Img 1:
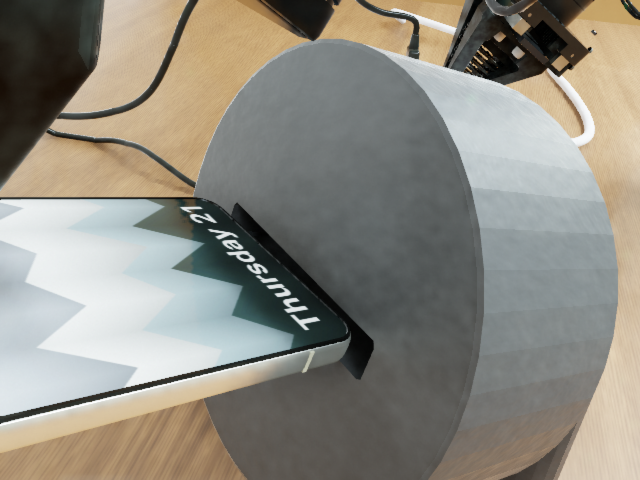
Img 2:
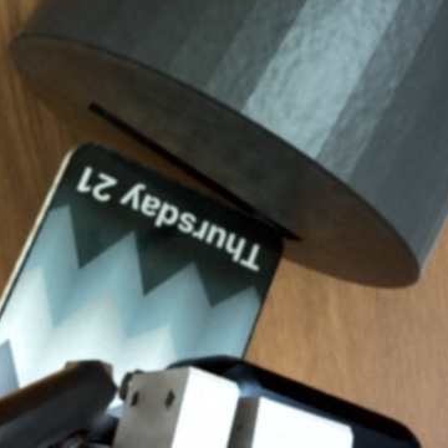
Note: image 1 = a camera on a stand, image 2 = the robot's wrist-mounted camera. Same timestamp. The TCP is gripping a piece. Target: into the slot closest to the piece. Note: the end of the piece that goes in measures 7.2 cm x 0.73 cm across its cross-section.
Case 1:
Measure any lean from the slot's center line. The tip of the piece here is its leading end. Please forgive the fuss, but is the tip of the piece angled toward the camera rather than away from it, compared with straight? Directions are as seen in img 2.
Yes

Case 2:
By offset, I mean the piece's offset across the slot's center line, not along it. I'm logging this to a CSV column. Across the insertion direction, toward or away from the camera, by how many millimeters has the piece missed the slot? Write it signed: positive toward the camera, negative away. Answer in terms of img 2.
3.0

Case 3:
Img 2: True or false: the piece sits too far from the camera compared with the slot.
False

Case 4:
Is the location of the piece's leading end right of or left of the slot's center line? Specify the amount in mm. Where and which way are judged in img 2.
Left, 0.7 mm

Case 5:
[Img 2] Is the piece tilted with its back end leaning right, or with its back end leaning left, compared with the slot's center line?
Right

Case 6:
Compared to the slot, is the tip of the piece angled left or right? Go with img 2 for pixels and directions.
Left.

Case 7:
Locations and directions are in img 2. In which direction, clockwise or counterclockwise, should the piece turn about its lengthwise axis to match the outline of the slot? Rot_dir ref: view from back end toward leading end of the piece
Counterclockwise

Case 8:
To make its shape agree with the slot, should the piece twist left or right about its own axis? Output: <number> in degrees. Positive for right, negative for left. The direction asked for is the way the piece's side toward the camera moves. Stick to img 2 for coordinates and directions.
-2
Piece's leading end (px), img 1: [275, 268]
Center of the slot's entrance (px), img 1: [289, 279]
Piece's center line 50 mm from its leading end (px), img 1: [108, 286]
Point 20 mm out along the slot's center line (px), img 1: [227, 280]
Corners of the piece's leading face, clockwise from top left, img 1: [217, 200], [357, 328], [346, 351], [211, 221]
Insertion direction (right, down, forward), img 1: [0.78, 0.02, 0.62]
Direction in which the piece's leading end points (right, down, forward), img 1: [0.70, -0.05, 0.71]
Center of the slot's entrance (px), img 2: [195, 174]
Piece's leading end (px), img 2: [186, 184]
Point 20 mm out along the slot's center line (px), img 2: [162, 230]
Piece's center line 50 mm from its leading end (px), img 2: [119, 345]
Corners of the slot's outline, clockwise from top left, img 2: [92, 101], [305, 241], [288, 239], [87, 108]
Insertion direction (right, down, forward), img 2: [0.52, -0.83, 0.20]
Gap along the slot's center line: 4.7 mm
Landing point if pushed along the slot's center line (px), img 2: [194, 171]
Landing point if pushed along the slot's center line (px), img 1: [289, 268]
